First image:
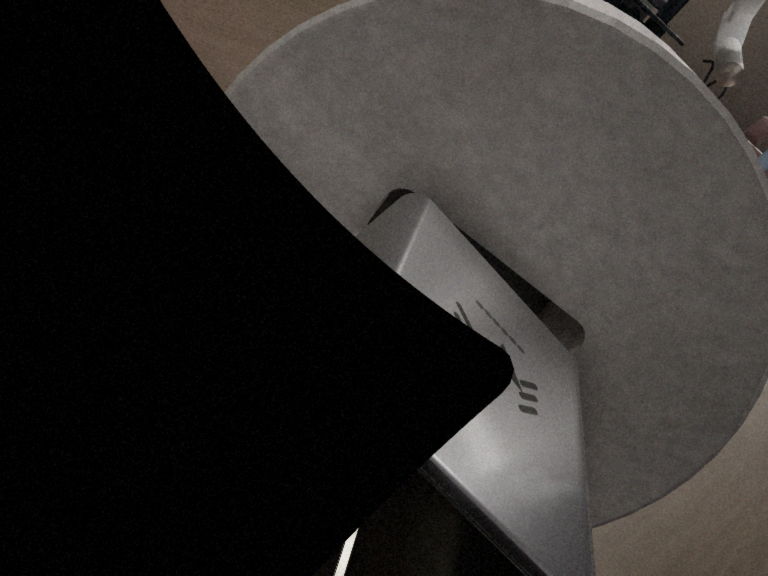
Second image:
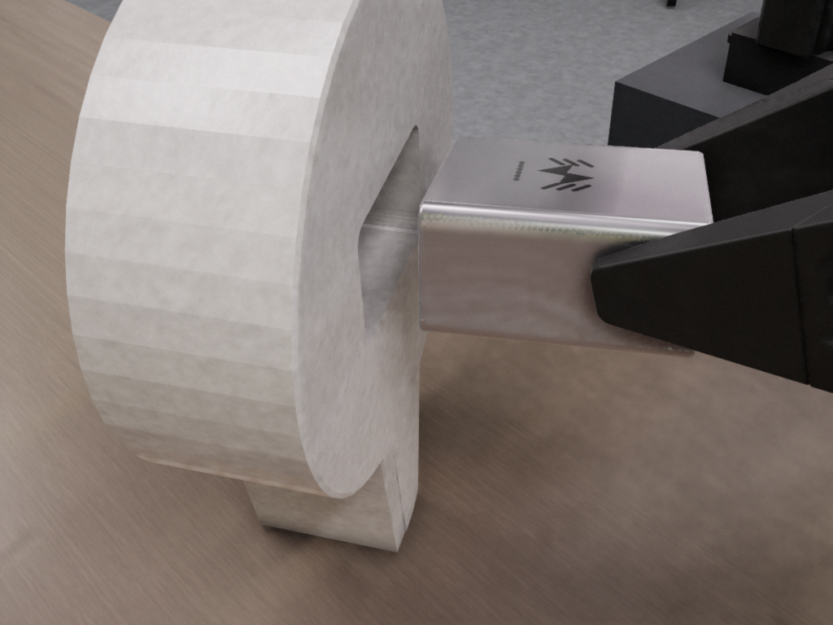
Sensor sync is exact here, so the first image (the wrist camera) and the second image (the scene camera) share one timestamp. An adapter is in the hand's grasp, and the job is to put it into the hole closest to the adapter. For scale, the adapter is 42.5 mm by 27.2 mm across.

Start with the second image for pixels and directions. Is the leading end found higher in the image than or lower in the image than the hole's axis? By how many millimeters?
1.7 mm higher

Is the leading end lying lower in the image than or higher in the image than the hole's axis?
Higher

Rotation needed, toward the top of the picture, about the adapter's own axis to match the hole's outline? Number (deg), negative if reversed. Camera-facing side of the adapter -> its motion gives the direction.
-11

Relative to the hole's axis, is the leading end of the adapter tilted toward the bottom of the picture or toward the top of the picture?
Down

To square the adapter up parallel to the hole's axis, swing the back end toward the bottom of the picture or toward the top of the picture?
Down

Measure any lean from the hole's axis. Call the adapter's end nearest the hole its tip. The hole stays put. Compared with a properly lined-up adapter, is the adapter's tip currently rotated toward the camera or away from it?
The tip is rotated 2° toward the camera.

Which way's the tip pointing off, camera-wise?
Toward the camera.

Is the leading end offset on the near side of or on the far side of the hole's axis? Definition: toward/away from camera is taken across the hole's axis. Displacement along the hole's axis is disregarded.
Near side

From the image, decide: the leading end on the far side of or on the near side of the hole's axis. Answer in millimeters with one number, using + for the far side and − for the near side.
-2.7
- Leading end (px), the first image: [442, 322]
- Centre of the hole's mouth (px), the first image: [447, 312]
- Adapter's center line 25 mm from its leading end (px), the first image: [420, 409]
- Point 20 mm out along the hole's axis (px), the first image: [426, 368]
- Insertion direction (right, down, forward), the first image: [0.25, -0.42, 0.87]
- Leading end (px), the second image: [437, 228]
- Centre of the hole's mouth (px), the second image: [393, 231]
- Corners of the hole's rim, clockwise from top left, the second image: [418, 118], [421, 227], [366, 351], [356, 235]
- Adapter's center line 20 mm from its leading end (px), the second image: [535, 236]
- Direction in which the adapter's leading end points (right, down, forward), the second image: [-0.98, -0.10, 0.19]
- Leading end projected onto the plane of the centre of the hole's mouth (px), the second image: [391, 222]
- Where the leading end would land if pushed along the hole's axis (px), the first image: [452, 297]
